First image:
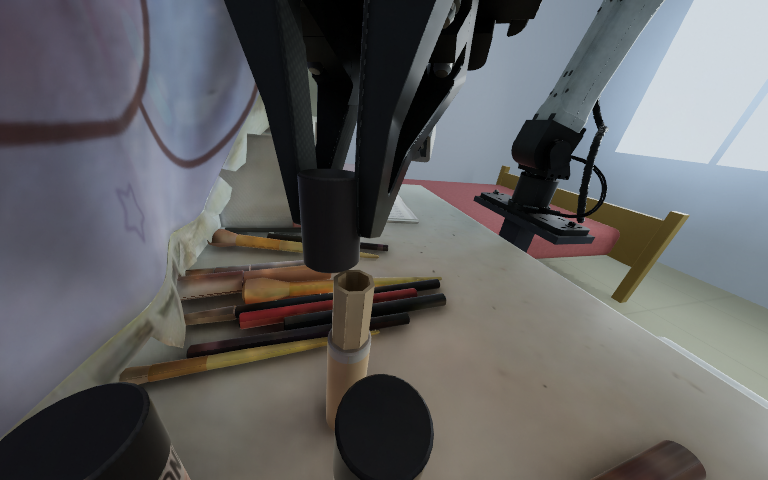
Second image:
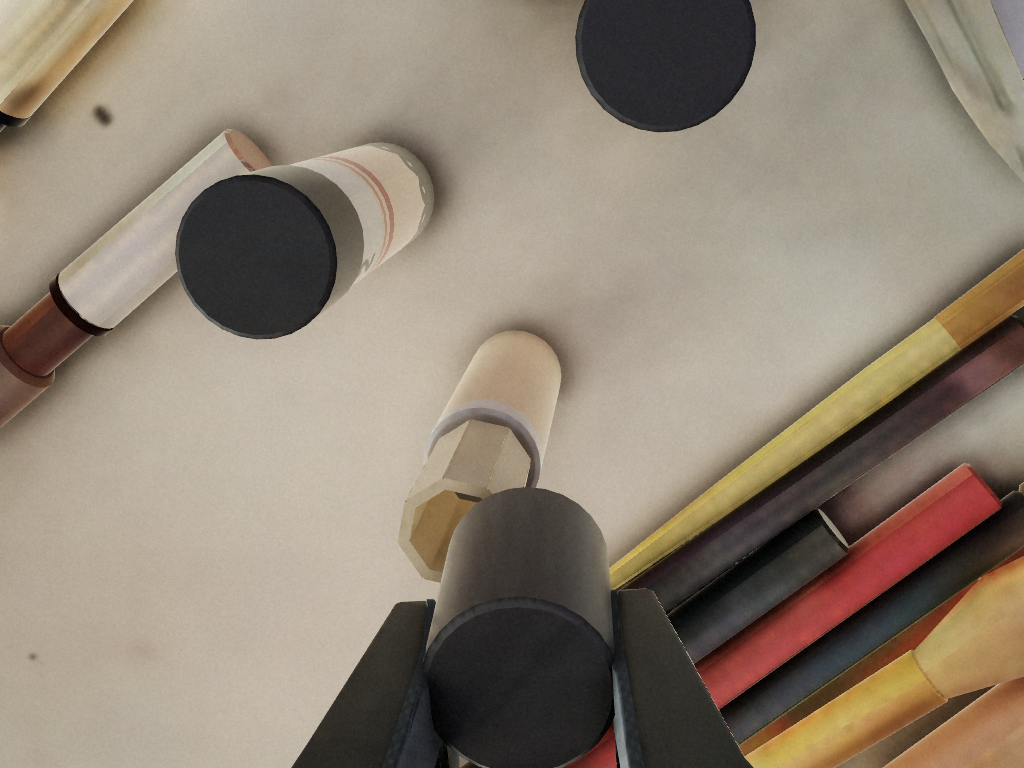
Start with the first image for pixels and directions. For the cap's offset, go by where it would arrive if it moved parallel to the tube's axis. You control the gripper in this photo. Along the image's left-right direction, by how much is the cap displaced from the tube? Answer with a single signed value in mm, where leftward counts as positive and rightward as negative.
+7.8 mm

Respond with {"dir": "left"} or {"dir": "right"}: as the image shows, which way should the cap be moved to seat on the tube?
{"dir": "right"}

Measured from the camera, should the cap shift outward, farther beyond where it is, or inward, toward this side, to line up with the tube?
Inward

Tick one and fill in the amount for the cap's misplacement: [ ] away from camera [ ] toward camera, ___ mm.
Away from camera, 5.2 mm

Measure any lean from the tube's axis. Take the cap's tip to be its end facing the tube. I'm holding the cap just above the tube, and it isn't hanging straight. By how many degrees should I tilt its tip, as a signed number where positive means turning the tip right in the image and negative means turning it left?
-2°

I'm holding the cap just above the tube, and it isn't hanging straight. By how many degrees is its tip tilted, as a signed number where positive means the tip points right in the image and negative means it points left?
2°

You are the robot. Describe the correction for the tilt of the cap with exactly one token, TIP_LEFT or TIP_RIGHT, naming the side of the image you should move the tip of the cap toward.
TIP_LEFT

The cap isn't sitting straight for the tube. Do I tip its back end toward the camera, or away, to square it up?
Toward

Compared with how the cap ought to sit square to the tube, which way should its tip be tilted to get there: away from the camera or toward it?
Away from the camera
